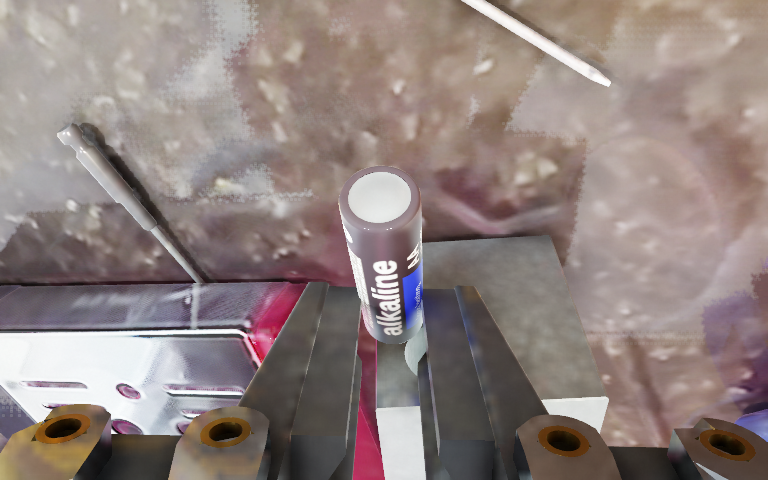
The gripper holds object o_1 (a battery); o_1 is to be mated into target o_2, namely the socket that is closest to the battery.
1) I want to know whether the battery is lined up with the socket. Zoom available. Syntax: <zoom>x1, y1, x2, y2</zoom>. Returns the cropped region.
<zoom>210, 10, 600, 400</zoom>
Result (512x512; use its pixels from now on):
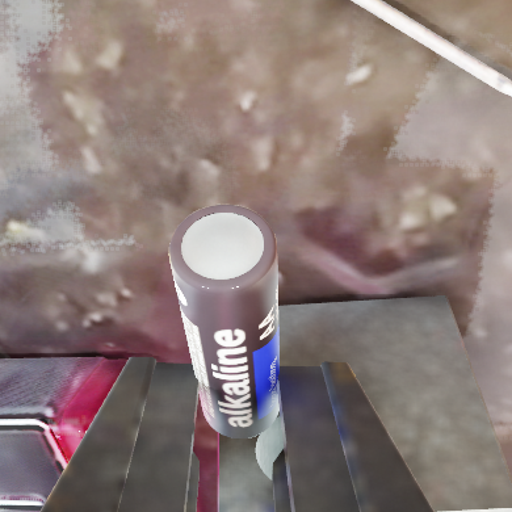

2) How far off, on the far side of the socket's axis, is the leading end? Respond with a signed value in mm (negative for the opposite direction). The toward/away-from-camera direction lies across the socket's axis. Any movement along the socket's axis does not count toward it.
2.8

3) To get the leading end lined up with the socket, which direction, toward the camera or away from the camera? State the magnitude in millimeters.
2.8 mm toward

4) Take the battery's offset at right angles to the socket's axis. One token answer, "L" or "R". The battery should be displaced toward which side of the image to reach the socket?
R

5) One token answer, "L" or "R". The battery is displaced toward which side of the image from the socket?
L

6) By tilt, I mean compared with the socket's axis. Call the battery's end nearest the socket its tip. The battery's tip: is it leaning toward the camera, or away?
away

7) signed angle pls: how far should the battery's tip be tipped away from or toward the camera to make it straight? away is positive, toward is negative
-18°
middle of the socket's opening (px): (308, 448)
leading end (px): (241, 407)
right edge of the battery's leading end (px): (278, 405)
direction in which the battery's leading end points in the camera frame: [0.06, 0.53, 0.84]
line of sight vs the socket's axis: 40 degrees
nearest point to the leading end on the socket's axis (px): (307, 415)
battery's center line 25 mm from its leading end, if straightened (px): (232, 301)
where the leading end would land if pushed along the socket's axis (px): (244, 439)
